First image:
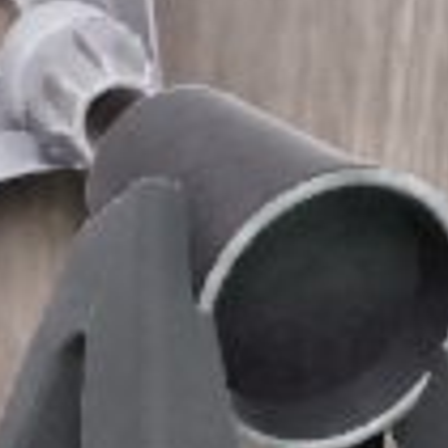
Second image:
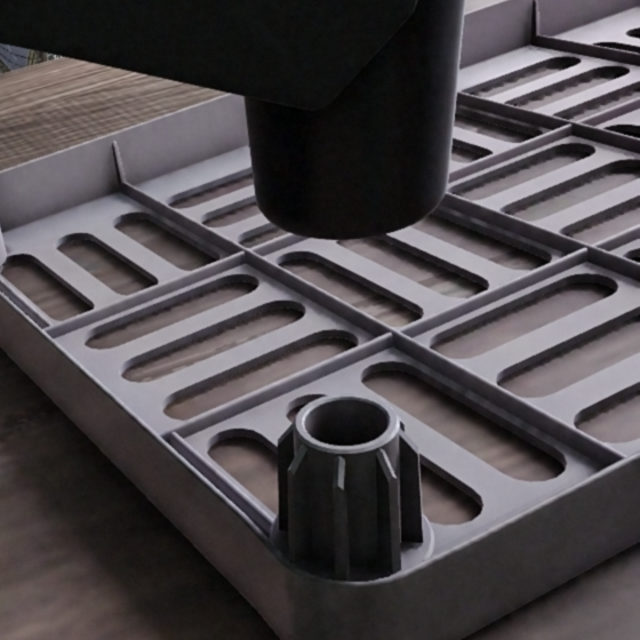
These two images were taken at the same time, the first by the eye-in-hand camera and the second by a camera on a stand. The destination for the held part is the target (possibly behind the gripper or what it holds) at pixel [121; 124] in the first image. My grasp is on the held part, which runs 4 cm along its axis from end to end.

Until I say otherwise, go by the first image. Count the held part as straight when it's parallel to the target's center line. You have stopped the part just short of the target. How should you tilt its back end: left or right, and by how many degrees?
Left, 3°

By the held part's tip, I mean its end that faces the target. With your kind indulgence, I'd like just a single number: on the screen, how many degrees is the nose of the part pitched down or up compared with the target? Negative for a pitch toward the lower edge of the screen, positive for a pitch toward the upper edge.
+2°

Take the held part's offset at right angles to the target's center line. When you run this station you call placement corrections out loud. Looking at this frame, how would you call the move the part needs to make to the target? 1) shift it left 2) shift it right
2

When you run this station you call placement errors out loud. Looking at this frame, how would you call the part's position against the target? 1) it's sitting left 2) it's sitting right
1

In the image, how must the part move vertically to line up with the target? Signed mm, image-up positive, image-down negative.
-2.1 mm

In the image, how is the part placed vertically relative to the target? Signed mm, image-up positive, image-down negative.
+2.1 mm

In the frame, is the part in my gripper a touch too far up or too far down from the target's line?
up
